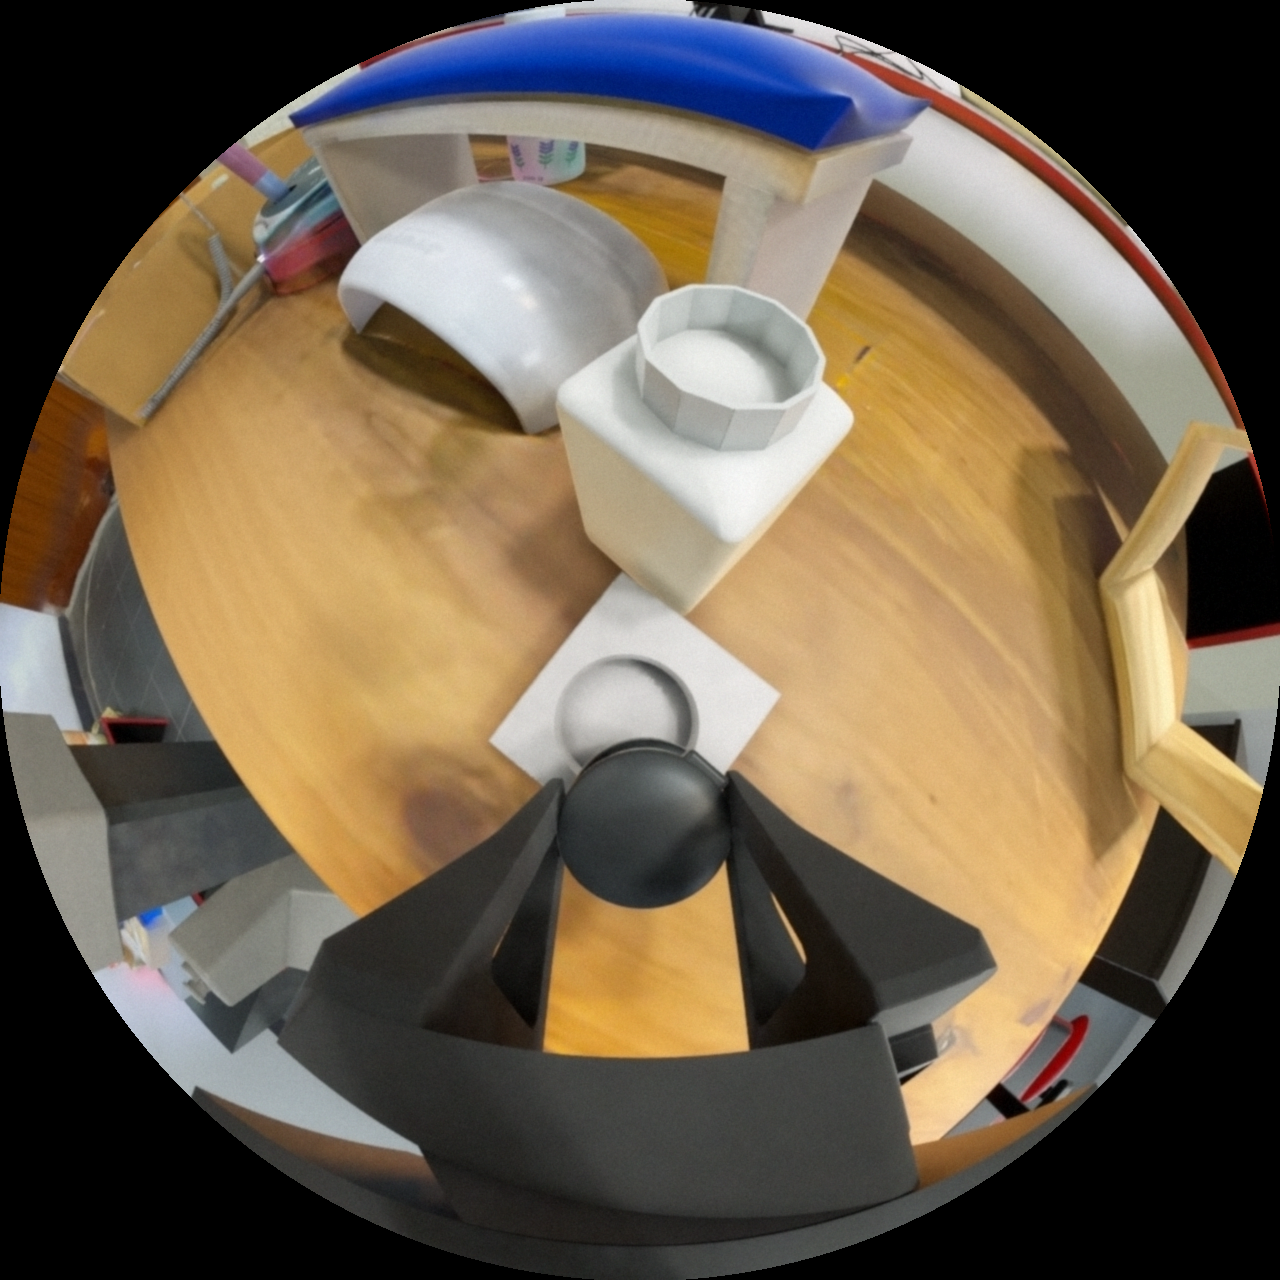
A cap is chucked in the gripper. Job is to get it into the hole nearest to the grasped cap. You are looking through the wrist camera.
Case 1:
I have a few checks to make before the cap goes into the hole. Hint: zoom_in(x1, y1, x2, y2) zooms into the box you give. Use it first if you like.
zoom_in(420, 600, 890, 1070)
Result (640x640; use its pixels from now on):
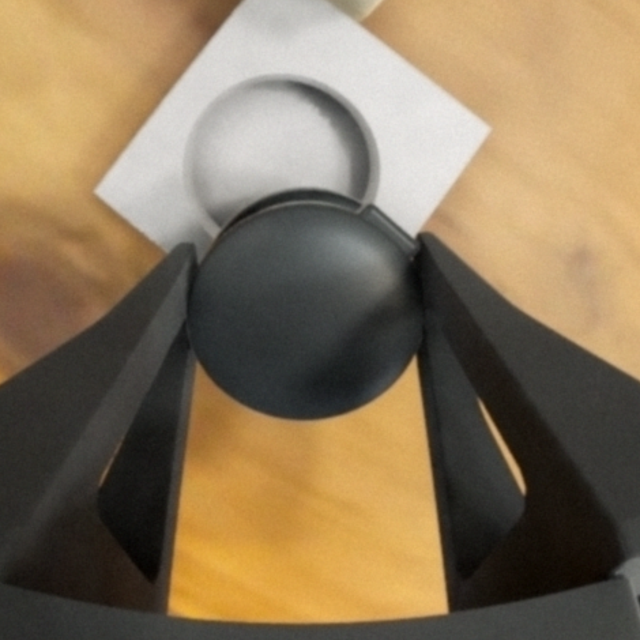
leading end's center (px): (305, 279)
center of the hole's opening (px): (281, 170)
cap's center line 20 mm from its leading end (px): (310, 302)
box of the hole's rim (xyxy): [182, 73, 380, 265]
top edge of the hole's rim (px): (281, 70)
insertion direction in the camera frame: [-0.04, 0.13, 0.99]
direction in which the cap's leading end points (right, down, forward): [-0.04, 0.14, 0.99]
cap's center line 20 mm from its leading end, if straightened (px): (310, 303)
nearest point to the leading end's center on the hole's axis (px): (281, 171)
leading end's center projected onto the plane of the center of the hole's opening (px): (304, 276)
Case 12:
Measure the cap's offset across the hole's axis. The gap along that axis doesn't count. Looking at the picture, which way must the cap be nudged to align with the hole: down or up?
Up
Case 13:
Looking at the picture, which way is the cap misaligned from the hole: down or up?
Down
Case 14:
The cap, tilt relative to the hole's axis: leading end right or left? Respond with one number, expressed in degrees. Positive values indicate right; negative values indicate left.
0.1
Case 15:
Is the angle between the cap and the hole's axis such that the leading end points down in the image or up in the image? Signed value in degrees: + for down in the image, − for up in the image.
0.3
